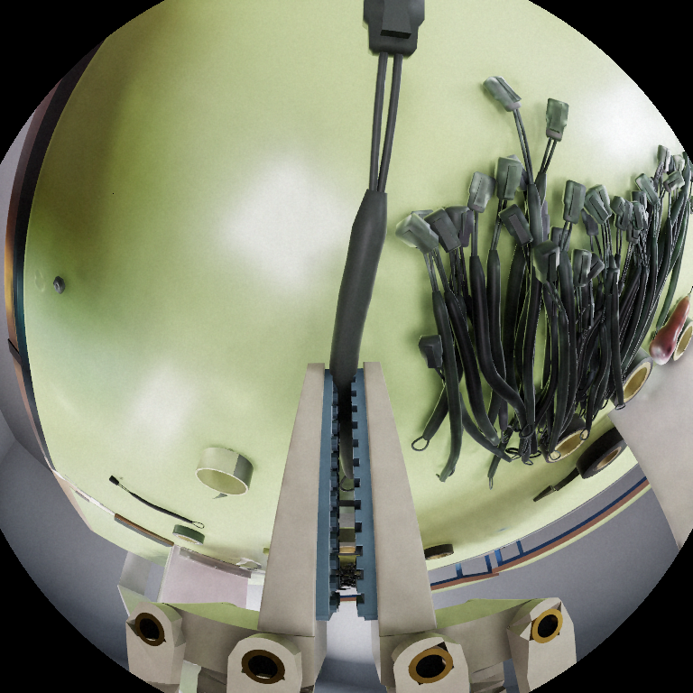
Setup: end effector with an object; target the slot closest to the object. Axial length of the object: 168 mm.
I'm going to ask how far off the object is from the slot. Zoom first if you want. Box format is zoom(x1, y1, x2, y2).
zoom(290, 430, 390, 530)
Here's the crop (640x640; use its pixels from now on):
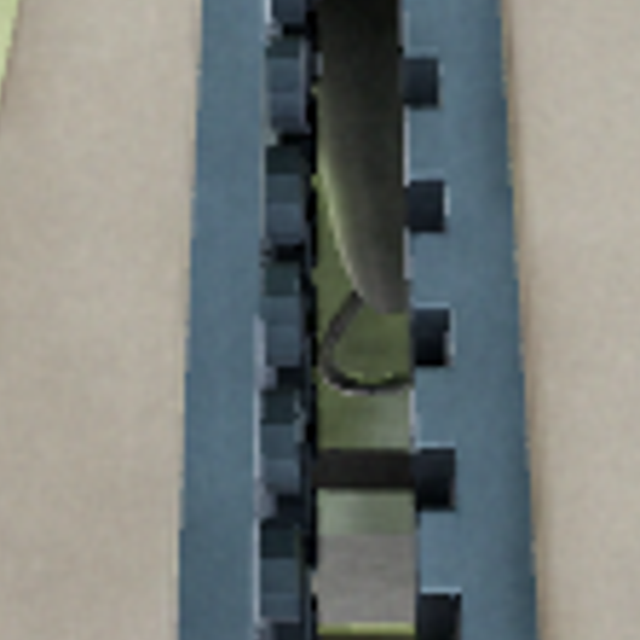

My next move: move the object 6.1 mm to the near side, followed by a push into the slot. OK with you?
Not yet. Swing the object's rear end 6° to the far side, pivoting on its leading end. Then make that move, and slide it straight in.
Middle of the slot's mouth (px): x=365, y=470
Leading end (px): x=371, y=389
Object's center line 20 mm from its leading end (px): x=379, y=297
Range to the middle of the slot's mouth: 14.2 cm
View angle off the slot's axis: 23°
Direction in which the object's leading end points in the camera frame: [-0.02, 0.76, 0.64]
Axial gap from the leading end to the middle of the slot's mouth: 2.5 mm
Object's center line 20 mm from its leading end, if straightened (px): x=383, y=269
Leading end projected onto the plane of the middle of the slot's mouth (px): x=370, y=402
